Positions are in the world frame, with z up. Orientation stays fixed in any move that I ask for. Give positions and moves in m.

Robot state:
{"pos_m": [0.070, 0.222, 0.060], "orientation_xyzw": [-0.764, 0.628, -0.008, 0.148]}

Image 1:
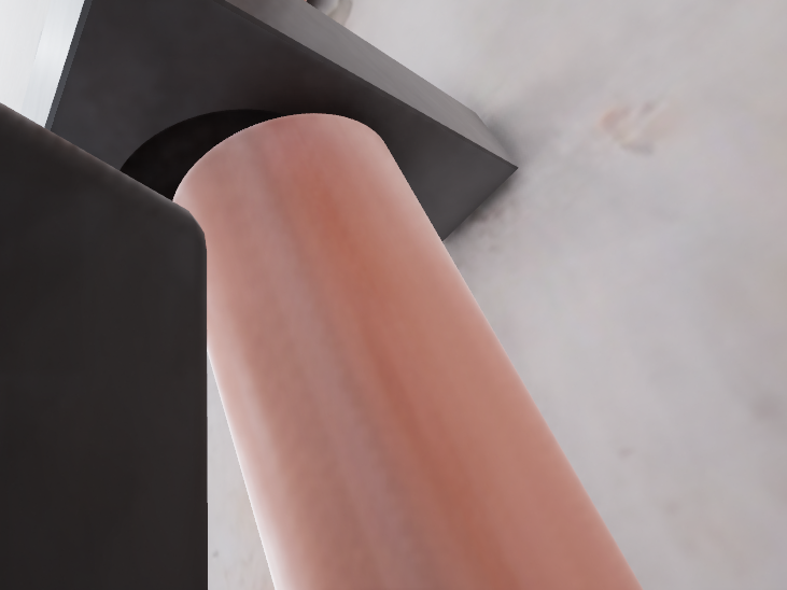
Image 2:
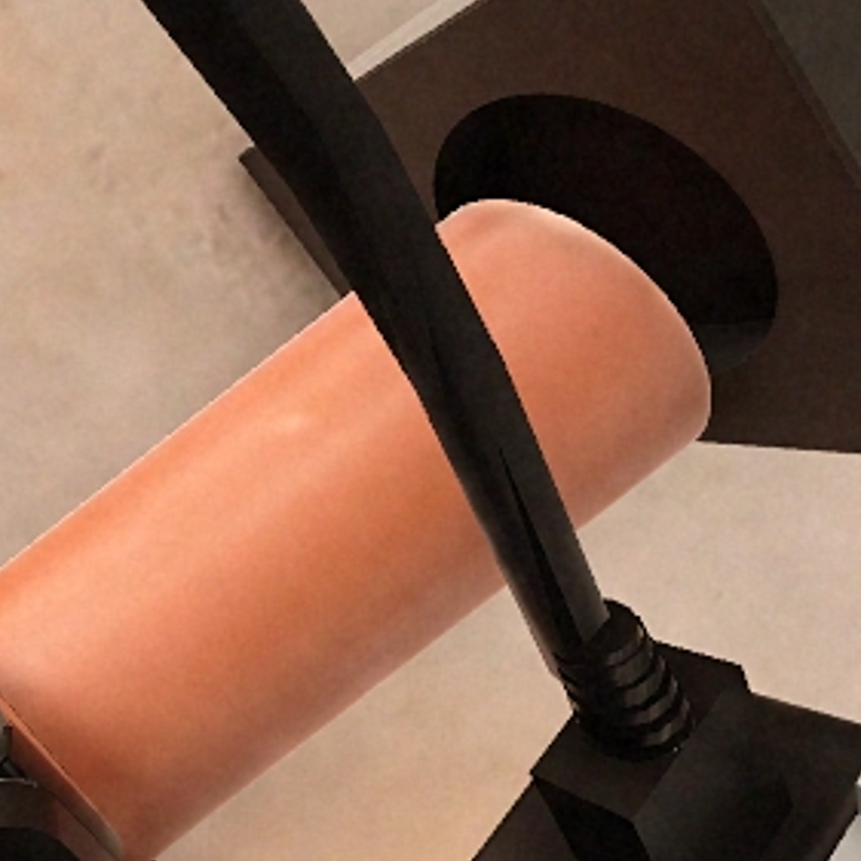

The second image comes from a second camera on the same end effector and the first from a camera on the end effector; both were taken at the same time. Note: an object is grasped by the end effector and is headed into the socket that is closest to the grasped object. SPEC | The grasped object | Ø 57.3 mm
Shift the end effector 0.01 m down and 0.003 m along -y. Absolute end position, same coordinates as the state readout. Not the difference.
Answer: [0.070, 0.219, 0.050]
